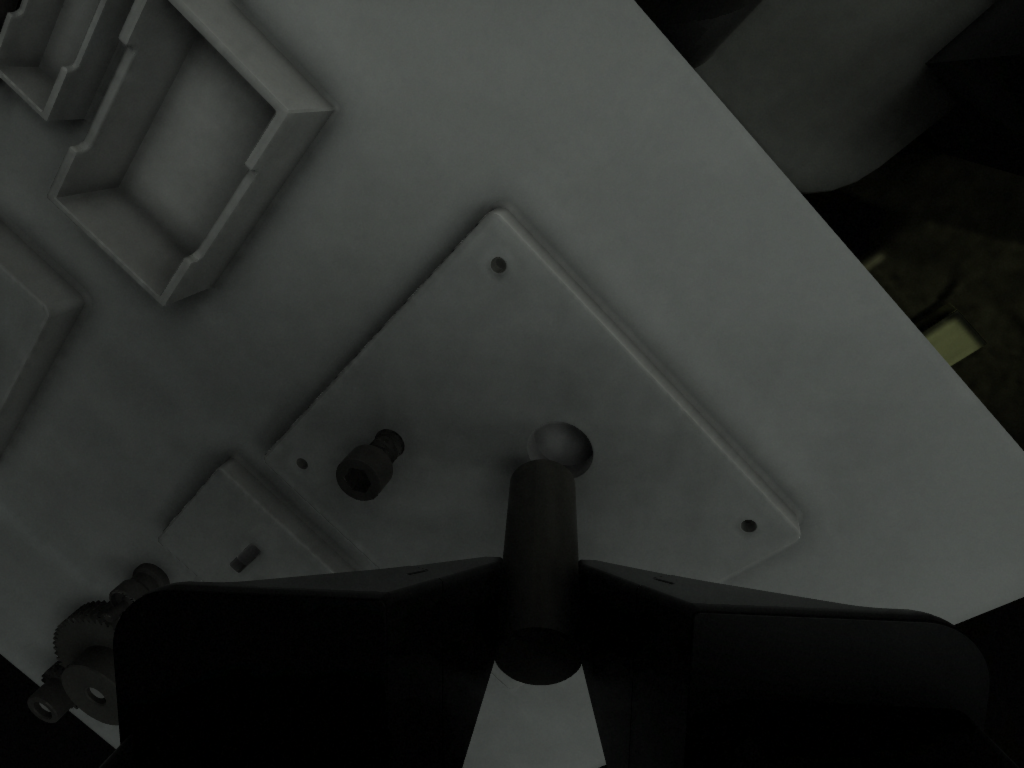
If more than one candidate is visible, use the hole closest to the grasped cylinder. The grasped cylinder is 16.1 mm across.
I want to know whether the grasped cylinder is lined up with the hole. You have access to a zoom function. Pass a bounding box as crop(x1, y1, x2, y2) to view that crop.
crop(340, 380, 670, 710)
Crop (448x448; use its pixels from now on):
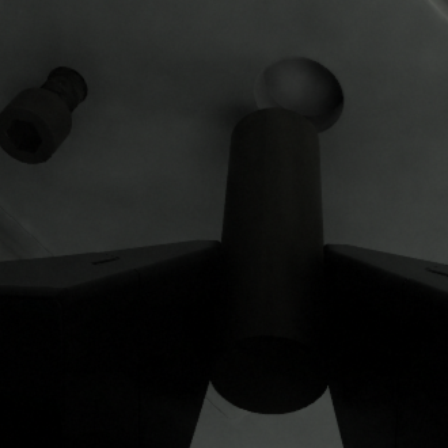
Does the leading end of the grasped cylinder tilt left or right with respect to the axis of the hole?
left
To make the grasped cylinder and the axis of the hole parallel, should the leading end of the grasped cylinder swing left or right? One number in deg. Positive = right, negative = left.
13
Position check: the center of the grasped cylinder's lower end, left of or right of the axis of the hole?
left
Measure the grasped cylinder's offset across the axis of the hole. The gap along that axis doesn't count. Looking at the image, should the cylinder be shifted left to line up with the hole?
No
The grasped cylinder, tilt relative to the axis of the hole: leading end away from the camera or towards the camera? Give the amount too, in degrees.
towards, 2°
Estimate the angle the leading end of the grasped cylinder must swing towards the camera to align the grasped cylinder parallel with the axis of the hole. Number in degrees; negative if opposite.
-2
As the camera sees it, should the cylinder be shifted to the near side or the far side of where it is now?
the near side
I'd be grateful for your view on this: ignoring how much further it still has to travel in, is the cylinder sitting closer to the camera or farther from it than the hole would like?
farther
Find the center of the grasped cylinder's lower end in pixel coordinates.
[275, 141]
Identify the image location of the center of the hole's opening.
[298, 97]
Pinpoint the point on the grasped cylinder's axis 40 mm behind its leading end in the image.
[270, 322]
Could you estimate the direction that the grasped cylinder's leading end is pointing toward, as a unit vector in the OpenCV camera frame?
[0.06, -0.51, 0.86]
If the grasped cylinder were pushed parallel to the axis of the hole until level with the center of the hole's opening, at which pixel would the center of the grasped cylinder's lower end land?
[288, 107]
